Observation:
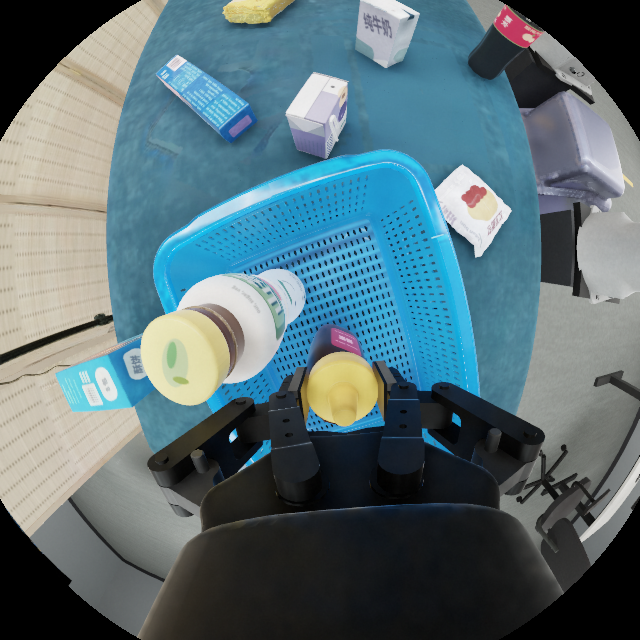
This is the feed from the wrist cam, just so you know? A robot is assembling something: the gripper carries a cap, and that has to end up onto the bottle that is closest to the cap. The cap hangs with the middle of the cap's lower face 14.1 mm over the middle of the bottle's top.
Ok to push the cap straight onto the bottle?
No. Move the cap 3.4 mm left and 24.7 mm away from the camera. Then slide it straight on.
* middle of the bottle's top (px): (338, 404)
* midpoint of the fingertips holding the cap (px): (341, 381)
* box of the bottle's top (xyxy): [313, 383, 362, 424]
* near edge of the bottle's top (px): (336, 382)
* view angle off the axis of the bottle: 32°
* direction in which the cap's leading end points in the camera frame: [0.04, -0.20, 0.98]
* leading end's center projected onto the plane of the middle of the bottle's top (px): (340, 373)
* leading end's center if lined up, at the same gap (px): (338, 415)
